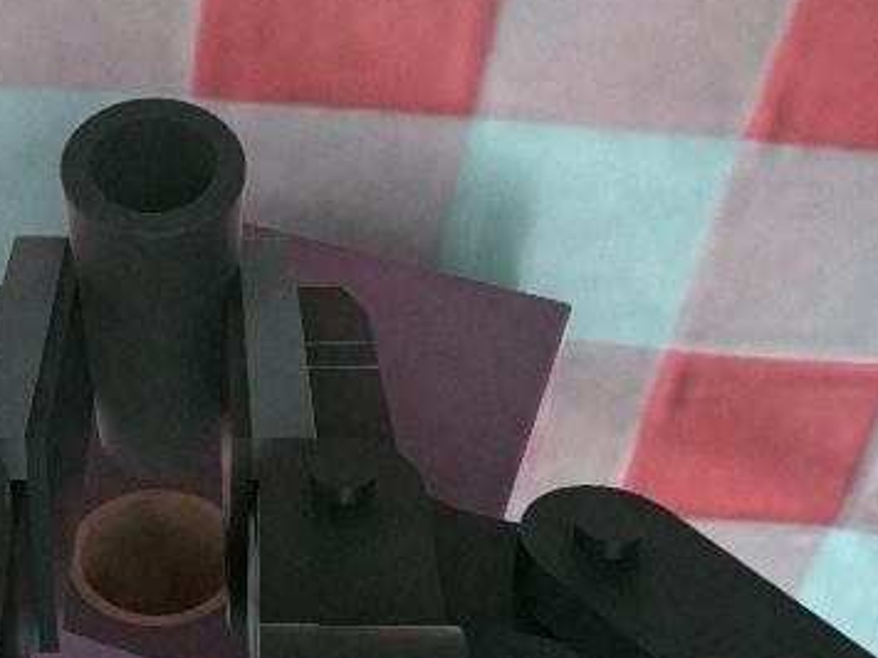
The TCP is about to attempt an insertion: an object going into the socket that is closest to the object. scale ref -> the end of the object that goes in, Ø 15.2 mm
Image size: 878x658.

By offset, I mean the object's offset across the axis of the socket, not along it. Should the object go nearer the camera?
Yes
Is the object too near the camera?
No
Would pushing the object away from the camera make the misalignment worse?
Yes
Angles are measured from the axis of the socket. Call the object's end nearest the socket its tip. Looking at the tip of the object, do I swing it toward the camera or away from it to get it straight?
Toward
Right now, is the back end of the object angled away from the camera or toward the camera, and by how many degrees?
Toward the camera, 15 degrees
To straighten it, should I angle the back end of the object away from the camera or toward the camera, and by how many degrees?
Away from the camera, 15 degrees
